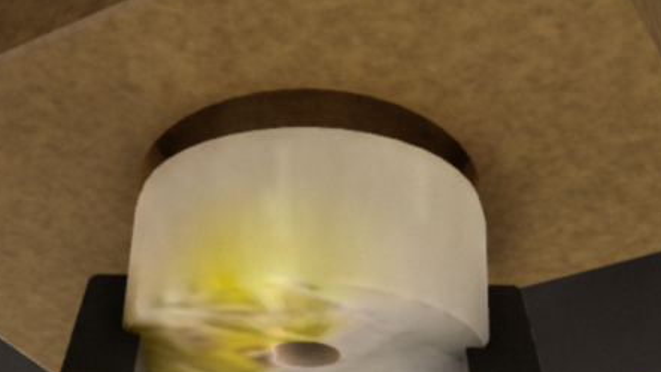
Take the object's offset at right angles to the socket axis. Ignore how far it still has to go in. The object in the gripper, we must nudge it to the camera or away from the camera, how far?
Away from the camera, 3.3 mm.
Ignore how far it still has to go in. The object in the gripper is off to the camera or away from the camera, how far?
To the camera, 3.3 mm.
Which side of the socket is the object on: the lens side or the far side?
the lens side
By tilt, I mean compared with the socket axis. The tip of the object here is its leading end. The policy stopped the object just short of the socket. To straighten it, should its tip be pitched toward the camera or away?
Its tip should be pitched away from the camera.
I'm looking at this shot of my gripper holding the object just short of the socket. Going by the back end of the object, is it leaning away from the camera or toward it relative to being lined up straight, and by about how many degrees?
Away from the camera, 8°
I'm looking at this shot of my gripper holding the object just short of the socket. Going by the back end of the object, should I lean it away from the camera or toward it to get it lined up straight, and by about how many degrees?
Toward the camera, 8°
